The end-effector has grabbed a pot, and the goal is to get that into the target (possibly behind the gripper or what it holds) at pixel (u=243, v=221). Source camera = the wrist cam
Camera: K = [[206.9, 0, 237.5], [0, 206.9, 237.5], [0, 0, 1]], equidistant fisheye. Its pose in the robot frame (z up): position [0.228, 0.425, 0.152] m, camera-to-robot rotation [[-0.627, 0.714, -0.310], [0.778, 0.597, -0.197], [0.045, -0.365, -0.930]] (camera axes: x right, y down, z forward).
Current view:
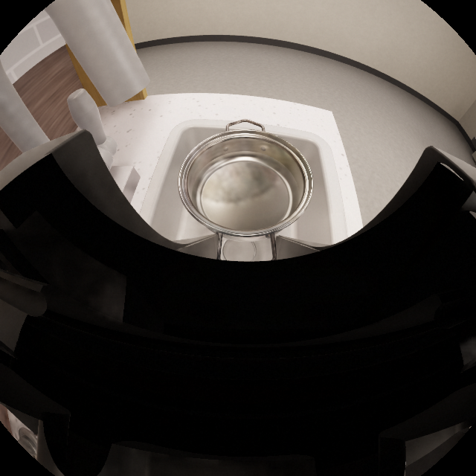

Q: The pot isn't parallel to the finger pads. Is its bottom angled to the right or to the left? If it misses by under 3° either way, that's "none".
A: none
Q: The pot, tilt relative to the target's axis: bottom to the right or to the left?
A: Right
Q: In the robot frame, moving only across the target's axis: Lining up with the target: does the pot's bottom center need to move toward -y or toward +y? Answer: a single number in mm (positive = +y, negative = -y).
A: 13.6
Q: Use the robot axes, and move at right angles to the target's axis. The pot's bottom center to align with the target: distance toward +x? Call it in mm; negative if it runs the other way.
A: 19.4
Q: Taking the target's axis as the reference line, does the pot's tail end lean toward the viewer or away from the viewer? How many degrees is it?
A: Toward, 1°
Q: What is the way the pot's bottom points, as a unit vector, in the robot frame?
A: [-0.04, 0.05, -1.00]
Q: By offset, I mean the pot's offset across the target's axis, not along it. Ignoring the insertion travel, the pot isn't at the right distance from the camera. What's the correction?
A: Bring it closer to the camera.
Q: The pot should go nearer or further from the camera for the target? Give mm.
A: Nearer, 23.6 mm.
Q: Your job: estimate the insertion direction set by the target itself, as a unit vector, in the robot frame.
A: [0.00, 0.00, -1.00]
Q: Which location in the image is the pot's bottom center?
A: (245, 194)
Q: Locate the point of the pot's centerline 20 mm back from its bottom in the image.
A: (245, 180)
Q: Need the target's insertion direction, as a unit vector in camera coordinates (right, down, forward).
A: [-0.04, 0.36, 0.93]
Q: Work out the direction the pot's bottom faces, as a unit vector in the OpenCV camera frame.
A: [0.02, 0.36, 0.93]
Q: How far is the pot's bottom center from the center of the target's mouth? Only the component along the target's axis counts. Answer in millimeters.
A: 3.7 mm
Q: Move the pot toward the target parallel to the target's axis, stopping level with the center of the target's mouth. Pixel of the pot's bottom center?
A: (245, 197)
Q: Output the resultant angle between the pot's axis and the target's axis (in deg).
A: 3°
